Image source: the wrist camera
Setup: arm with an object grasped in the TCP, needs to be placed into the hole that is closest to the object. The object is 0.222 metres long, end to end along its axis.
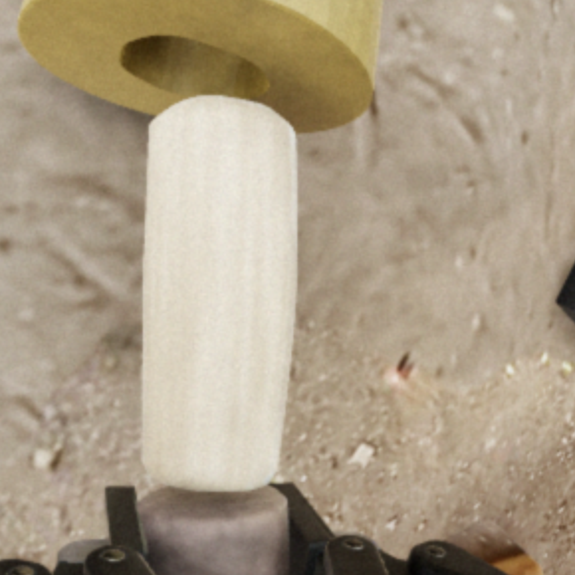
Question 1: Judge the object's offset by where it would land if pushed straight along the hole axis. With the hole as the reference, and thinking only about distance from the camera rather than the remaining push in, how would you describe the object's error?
Closer to the camera than the target
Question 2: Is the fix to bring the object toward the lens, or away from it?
Away from the lens, 5 mm.
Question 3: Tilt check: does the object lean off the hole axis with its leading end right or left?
Left
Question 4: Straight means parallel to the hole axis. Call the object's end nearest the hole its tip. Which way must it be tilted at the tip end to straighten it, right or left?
right
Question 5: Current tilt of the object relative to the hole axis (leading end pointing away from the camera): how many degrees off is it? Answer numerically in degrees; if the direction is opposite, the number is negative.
+3
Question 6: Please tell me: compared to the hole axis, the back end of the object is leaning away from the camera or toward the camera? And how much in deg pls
Toward, 3°
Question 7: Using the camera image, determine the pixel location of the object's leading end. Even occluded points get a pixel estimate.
[216, 116]
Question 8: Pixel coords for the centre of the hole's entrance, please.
[192, 70]
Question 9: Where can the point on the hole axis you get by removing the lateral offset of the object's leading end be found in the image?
[183, 115]
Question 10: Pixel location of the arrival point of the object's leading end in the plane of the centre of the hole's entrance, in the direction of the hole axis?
[225, 71]
